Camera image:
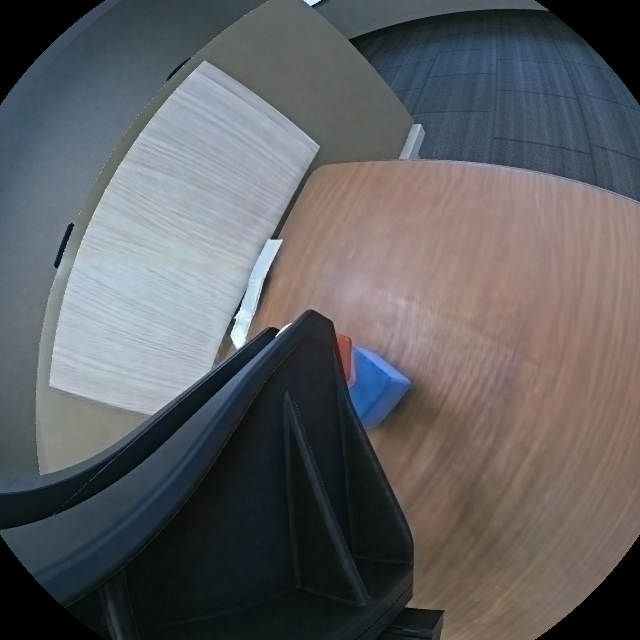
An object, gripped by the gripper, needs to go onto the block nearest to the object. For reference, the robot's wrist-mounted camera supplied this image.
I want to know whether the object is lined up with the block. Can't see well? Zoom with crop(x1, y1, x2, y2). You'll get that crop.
crop(270, 310, 450, 490)
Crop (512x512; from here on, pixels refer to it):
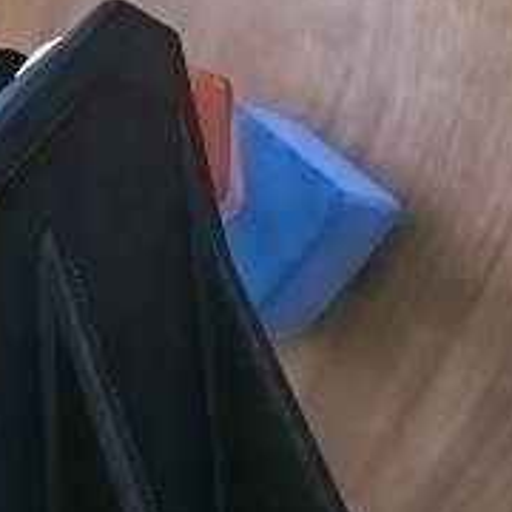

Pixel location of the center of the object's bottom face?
(202, 188)

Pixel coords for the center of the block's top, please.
(223, 217)

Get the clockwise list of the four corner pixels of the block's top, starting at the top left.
(220, 88), (349, 197), (225, 350), (117, 232)

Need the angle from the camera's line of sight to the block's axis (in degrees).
30

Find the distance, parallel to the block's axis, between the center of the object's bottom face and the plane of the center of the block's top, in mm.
11.1 mm

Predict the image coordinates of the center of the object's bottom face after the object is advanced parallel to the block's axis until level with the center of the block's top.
(239, 194)

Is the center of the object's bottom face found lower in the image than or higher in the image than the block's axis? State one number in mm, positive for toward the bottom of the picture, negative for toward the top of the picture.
-3.9

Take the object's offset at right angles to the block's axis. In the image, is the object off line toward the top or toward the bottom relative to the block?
Toward the top

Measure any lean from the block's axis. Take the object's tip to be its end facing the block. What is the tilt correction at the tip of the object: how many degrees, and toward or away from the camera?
4° away from the camera

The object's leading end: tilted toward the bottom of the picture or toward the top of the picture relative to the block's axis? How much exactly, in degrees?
12 degrees down

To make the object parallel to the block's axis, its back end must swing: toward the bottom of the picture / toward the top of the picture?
Down

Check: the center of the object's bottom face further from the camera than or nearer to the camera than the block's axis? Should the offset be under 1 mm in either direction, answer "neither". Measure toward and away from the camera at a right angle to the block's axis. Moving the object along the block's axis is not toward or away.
Nearer

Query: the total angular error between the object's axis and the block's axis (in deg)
13
